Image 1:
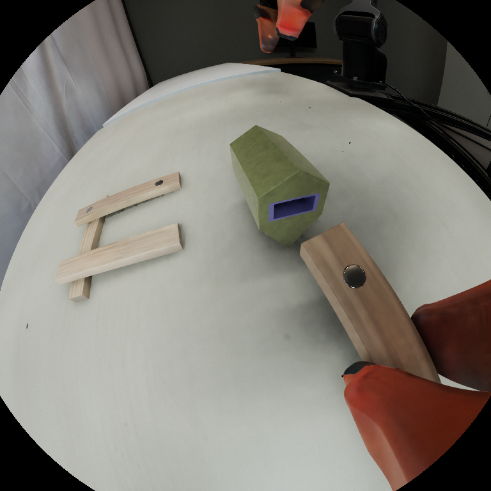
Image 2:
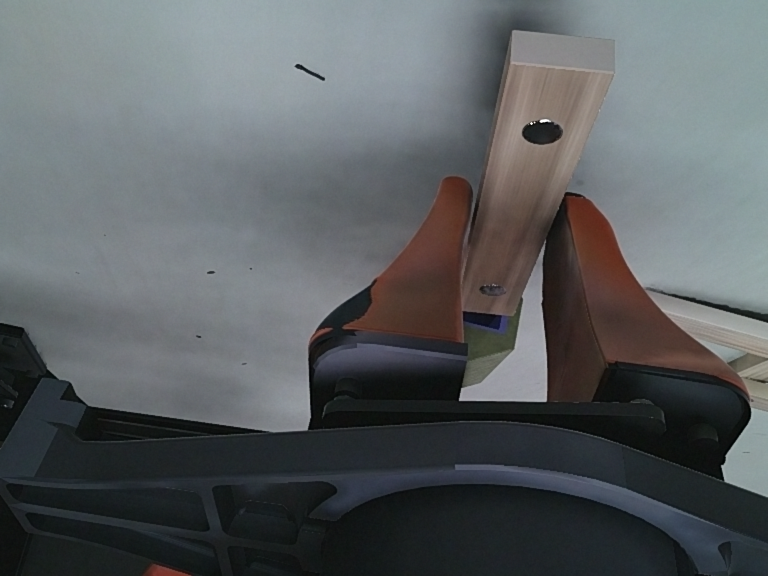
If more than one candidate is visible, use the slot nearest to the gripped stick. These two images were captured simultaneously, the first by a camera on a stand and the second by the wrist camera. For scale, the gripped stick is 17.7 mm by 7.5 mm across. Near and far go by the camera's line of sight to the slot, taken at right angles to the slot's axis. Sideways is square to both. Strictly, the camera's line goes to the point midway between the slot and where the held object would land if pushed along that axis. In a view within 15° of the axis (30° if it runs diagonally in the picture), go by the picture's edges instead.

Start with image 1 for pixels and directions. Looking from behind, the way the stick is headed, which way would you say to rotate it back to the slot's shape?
Clockwise.
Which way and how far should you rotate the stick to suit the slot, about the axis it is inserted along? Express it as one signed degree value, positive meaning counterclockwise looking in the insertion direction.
-6°
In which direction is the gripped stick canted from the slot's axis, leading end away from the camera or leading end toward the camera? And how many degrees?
toward, 5 degrees
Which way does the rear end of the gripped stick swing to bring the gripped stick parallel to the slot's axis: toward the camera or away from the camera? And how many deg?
toward, 5 degrees
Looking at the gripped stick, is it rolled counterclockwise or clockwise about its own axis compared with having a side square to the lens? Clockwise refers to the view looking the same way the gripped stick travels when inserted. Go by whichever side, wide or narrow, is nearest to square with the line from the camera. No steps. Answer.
clockwise
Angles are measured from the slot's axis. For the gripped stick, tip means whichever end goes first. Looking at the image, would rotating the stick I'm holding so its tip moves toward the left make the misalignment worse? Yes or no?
Yes
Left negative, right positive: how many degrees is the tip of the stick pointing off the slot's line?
-5°
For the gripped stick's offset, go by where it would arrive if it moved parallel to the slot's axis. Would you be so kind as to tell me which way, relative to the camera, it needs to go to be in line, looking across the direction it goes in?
Away from the camera
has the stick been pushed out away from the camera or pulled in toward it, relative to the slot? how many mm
pulled in toward the camera, 4 mm
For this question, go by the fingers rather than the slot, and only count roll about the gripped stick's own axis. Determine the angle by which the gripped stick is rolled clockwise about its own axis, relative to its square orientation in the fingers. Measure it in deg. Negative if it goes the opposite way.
-1
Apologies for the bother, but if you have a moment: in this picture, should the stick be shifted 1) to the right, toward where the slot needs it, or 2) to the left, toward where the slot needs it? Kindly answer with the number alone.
2
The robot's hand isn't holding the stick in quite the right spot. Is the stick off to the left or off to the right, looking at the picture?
It's off to the right.
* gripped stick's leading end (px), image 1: (321, 237)
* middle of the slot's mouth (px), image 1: (294, 207)
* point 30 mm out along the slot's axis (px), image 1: (330, 267)
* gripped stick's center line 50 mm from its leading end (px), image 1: (401, 366)
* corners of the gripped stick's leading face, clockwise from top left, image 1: (300, 242), (343, 221), (338, 233), (298, 253)
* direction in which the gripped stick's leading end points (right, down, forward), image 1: [-0.38, -0.75, 0.53]
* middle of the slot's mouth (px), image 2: (474, 311)
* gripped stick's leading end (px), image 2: (485, 302)
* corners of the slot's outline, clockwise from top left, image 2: (449, 292), (503, 307), (499, 330), (444, 316)
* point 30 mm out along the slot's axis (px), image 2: (496, 279)
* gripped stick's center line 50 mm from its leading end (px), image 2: (509, 223)
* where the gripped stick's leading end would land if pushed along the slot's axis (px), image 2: (470, 323)
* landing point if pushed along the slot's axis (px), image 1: (296, 199)
